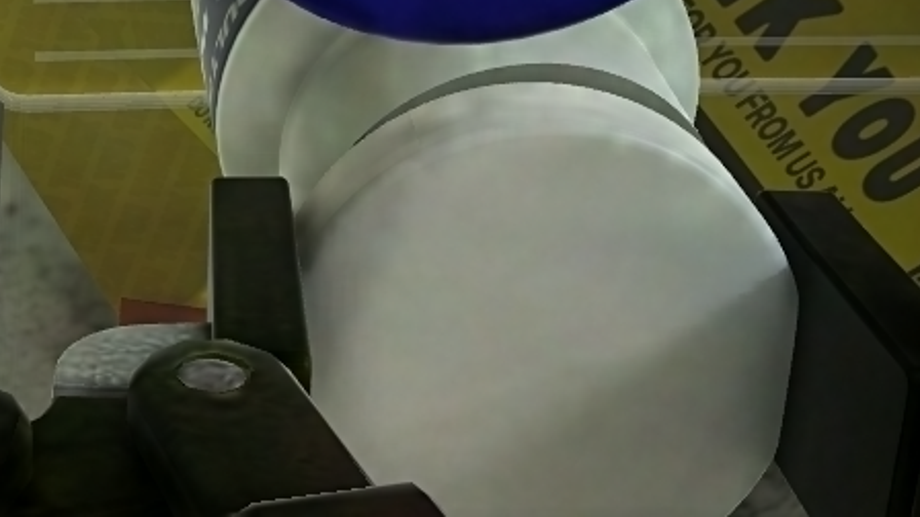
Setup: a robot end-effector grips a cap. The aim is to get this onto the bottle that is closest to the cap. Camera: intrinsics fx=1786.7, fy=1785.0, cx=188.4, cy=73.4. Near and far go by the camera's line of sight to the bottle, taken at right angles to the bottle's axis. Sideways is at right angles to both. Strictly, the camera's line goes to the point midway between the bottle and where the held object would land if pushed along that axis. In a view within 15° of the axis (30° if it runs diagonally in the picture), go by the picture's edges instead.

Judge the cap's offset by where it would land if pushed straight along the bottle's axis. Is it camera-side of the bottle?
No.

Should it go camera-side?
Yes.

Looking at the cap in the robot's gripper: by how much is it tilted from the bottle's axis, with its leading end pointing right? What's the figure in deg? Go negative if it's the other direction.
0

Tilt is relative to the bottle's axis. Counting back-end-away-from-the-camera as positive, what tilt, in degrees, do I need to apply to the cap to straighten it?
12 degrees
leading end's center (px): (517, 317)
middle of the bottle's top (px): (514, 250)
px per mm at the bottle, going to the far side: 8.3
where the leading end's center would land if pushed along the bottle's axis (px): (501, 274)
